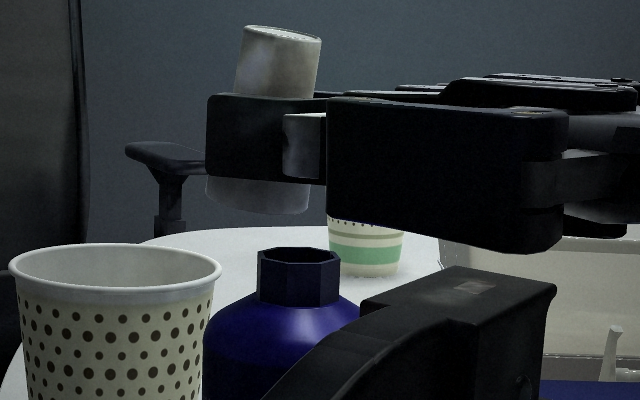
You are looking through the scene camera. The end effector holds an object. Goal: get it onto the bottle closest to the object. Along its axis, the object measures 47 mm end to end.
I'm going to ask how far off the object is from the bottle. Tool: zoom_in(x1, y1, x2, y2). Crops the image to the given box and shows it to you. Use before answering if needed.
zoom_in(10, 0, 390, 380)
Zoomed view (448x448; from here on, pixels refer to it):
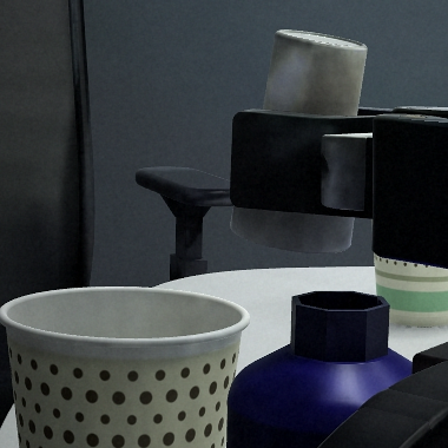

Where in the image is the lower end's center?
[290, 236]

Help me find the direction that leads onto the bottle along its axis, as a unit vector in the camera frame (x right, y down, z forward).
[-0.04, 0.99, 0.16]

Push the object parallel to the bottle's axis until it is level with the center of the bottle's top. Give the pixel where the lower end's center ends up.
[288, 292]

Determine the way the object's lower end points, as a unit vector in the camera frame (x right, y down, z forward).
[-0.16, 0.96, 0.24]

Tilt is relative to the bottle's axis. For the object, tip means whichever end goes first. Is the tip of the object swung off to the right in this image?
No.

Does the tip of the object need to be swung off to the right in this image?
Yes.

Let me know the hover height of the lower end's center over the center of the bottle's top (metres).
0.0135

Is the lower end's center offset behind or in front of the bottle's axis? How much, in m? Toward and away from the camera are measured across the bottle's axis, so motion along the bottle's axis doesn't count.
0.0075 m behind

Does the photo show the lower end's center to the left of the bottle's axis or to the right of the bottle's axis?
left

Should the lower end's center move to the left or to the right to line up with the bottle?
right

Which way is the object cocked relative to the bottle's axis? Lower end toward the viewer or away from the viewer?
away

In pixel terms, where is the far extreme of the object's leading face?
[292, 222]

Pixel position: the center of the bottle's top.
[340, 300]

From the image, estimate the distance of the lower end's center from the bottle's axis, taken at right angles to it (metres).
0.0143
